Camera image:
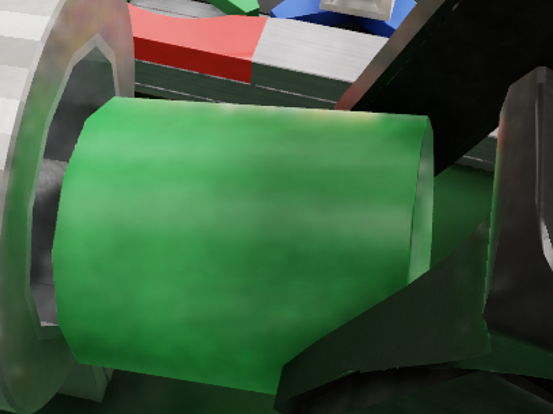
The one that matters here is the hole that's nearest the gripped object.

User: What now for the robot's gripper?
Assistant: Swing the gripped object's rear end 4° toward the bottom of the picture and 8° away from the viewer, pivoting on its leading end. Shift the gripped object 6 mm toward the top of the picture and 10 mm toward the viewer. Then push it straight in.
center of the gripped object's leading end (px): (107, 229)
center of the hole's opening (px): (78, 187)
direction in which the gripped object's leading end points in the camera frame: [-0.93, -0.05, 0.35]
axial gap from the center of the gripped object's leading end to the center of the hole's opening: 4 mm
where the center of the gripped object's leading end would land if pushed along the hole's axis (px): (86, 226)
